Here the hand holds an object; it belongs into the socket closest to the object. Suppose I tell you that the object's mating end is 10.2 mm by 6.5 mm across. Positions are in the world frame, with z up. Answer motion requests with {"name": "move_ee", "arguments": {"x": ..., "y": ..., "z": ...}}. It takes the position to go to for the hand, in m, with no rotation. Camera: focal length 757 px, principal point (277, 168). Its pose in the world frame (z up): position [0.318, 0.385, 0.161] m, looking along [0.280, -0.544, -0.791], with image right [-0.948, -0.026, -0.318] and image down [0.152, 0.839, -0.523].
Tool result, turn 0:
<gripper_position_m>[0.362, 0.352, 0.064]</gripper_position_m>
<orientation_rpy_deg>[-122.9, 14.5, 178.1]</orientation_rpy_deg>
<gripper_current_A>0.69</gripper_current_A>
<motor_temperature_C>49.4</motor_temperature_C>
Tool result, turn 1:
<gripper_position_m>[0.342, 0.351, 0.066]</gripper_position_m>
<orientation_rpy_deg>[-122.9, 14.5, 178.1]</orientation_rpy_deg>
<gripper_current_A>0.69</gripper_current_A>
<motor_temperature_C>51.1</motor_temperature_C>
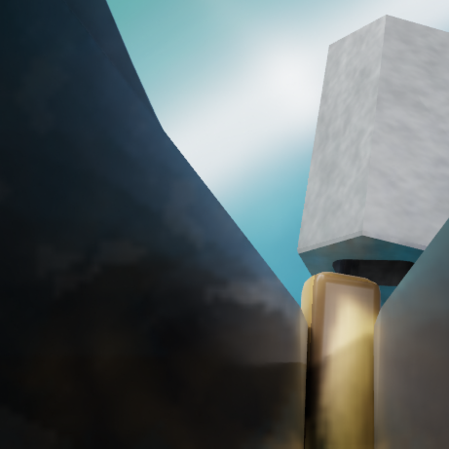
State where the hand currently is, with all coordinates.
[0.342, 0.351, 0.066]

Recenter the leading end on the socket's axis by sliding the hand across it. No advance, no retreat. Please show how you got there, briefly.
Now at [0.342, 0.351, 0.066]
Move by [-0.004, 0.001, -0.005]
x: 0.342 - 0.004 = 0.338
y: 0.351 + 0.001 = 0.352
z: 0.066 - 0.005 = 0.061
So: {"name": "move_ee", "arguments": {"x": 0.338, "y": 0.352, "z": 0.061}}

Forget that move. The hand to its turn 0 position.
{"name": "move_ee", "arguments": {"x": 0.362, "y": 0.352, "z": 0.064}}
